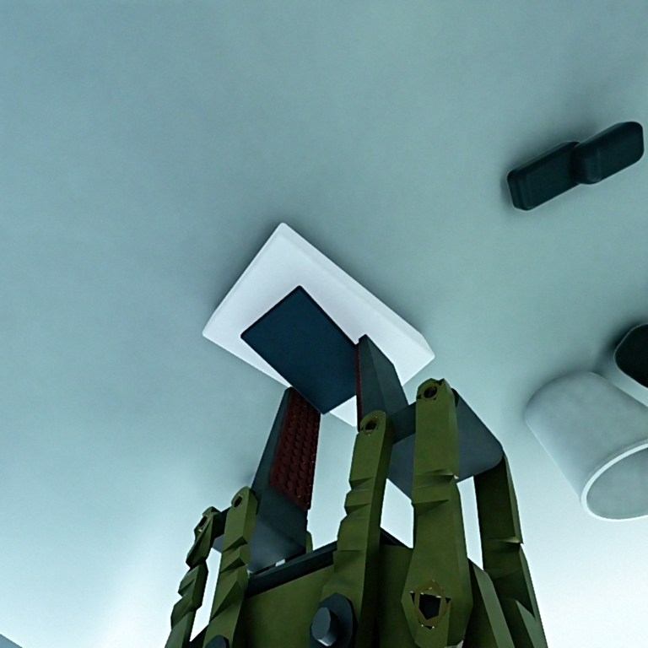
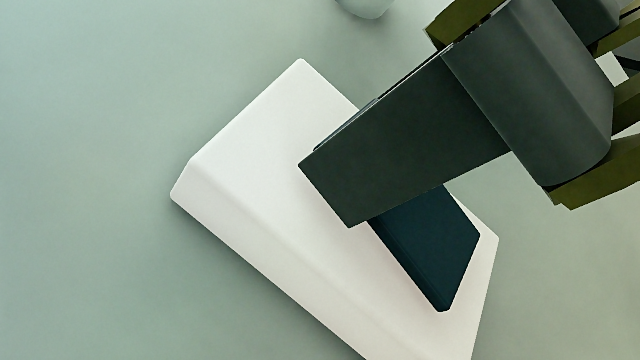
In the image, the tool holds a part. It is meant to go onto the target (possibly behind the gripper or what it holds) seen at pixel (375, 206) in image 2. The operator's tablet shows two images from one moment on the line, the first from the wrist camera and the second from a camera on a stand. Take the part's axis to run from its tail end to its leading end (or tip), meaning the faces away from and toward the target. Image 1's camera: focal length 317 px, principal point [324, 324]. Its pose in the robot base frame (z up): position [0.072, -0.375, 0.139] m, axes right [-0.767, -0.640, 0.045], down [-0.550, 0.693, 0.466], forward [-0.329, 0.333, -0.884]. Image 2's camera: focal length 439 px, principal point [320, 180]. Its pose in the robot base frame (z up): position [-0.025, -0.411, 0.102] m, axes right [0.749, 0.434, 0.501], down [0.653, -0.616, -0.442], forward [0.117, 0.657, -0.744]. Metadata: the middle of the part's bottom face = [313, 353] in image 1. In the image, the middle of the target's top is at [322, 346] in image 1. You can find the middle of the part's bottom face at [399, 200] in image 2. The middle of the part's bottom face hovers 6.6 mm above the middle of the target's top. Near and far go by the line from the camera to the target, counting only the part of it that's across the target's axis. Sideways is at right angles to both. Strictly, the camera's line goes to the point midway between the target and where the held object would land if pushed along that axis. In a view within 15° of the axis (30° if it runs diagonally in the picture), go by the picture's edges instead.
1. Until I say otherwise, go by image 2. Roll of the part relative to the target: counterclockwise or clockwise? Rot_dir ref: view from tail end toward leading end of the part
Clockwise
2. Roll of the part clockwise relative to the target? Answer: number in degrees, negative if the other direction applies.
9.0
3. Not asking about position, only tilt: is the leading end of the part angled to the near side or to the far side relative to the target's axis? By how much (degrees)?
Near side, 5.7°
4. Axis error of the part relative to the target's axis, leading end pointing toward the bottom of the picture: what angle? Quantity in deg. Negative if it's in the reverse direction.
-4.7
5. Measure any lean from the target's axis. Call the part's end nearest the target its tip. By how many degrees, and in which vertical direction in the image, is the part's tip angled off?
4.7° up
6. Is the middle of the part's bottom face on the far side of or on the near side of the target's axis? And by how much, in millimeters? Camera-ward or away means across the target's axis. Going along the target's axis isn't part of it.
Far side, 4.2 mm
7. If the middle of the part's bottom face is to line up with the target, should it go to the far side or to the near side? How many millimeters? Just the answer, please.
Near side, 4.2 mm
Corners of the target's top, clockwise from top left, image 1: [278, 231], [436, 356], [354, 428], [200, 335]
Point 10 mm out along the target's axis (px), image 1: [323, 357]
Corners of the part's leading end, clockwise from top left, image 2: [308, 151], [367, 103], [471, 238], [437, 315]
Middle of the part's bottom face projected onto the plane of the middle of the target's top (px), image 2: [387, 208]
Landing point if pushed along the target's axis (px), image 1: [313, 346]
